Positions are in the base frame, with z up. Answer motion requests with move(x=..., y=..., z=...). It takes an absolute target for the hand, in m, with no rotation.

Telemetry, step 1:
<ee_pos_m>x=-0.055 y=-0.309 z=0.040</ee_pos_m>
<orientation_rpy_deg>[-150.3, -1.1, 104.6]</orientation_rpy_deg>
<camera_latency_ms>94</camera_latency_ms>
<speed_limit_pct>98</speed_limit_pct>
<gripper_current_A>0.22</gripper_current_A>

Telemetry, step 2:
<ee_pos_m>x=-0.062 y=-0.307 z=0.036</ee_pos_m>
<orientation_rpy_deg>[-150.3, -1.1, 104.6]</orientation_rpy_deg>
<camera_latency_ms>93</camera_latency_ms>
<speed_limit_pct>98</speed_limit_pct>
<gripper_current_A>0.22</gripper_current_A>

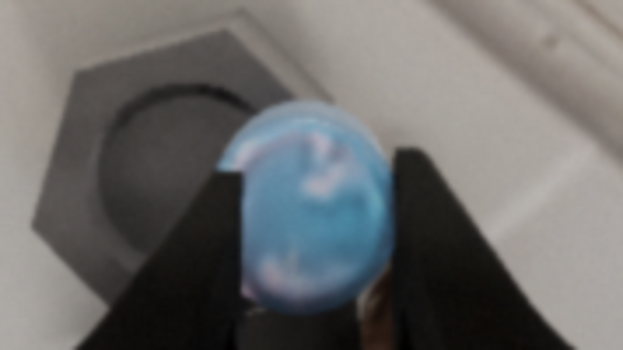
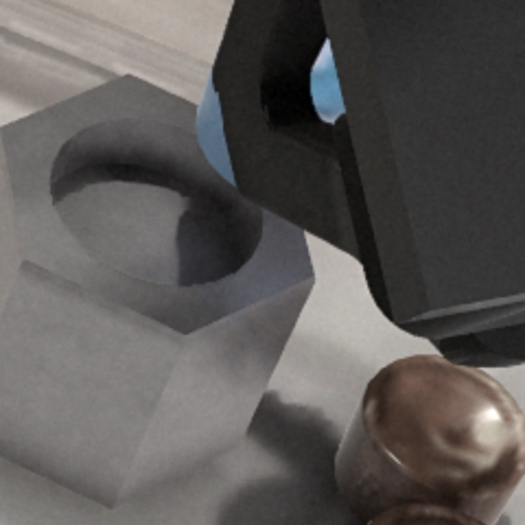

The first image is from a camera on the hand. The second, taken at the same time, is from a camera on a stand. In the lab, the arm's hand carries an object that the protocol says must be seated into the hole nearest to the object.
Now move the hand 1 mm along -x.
move(x=-0.063, y=-0.307, z=0.036)

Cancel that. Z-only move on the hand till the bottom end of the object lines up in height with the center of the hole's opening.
move(x=-0.062, y=-0.307, z=0.031)

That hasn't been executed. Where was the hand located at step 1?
x=-0.055 y=-0.309 z=0.040
